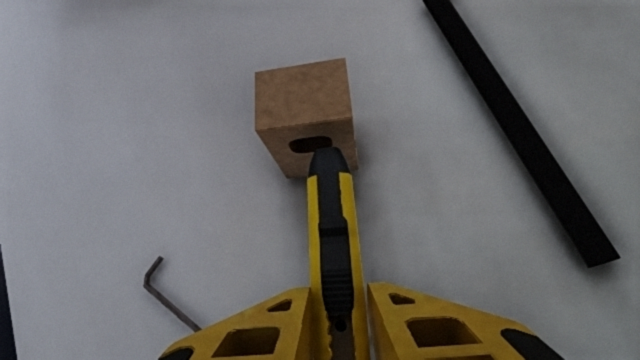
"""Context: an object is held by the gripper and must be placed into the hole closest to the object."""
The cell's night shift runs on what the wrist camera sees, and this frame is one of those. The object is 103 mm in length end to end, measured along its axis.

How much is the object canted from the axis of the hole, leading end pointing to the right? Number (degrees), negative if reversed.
1

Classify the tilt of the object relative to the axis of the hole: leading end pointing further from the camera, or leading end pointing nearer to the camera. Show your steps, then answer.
If it were straight, the object would be seen about 64° from end-on
It's seen about 60° from end-on
Its back end leans 64 - 60 = 4° nearer to the camera, so its leading end points further from the camera
Final answer: Further

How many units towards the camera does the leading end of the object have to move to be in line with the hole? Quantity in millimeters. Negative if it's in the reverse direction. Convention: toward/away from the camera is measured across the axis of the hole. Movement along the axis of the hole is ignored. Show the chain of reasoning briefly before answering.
Leading end at [327, 152], hole at [310, 145]
Gap along the axis ≈ 6.7 mm
Pushed straight in, it lands at [326, 135]
Its miss has a component of 8.8 px nearer to the camera
Scale that way ≈ 1.36 px/mm
Offset = 8.8 / 1.36 = 6.5 mm
Final answer: -6.5
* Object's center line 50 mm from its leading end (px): [339, 312]
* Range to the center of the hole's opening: 12.4 cm
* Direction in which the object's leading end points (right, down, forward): [-0.05, -0.90, 0.43]
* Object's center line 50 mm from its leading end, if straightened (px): [342, 312]
